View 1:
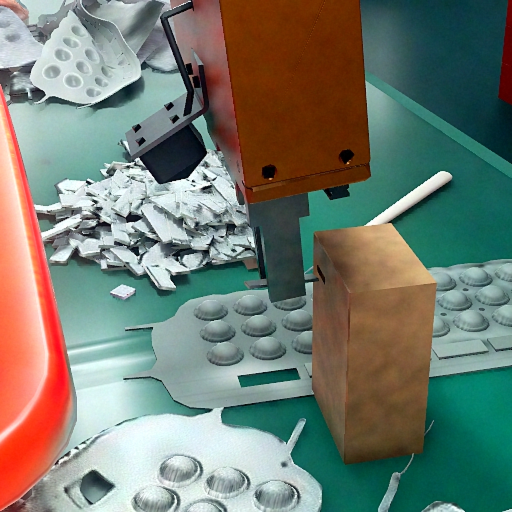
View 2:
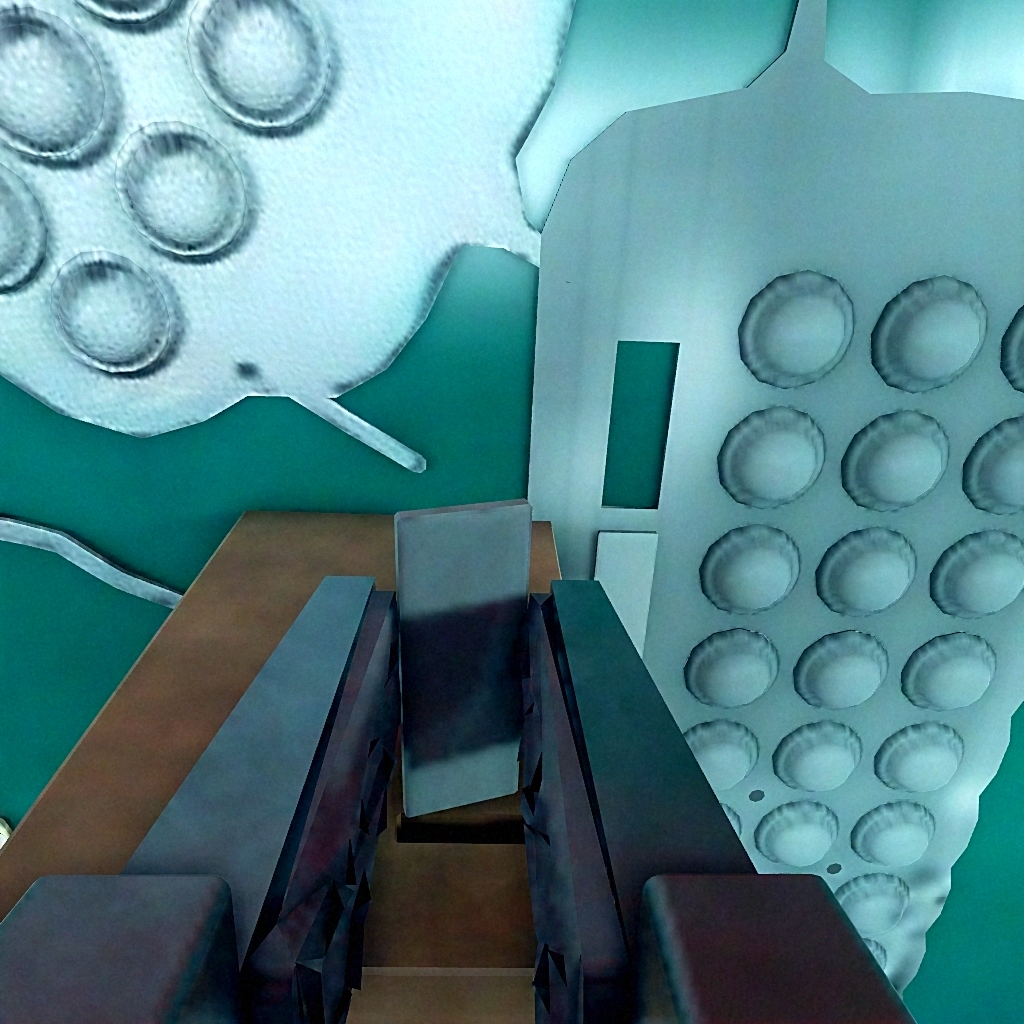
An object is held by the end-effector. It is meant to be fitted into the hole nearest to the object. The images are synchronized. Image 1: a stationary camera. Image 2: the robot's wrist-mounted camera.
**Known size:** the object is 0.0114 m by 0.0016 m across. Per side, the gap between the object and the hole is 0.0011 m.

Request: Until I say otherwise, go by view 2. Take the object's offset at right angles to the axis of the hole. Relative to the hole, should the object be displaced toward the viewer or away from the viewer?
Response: Toward the viewer
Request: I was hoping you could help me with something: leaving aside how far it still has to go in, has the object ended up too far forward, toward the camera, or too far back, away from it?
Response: back
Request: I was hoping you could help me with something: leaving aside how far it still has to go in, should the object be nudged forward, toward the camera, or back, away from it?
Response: forward
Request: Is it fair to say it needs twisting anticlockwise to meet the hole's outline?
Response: No
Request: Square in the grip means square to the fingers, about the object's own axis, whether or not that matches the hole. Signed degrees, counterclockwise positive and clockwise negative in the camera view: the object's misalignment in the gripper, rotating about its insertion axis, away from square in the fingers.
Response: 17°
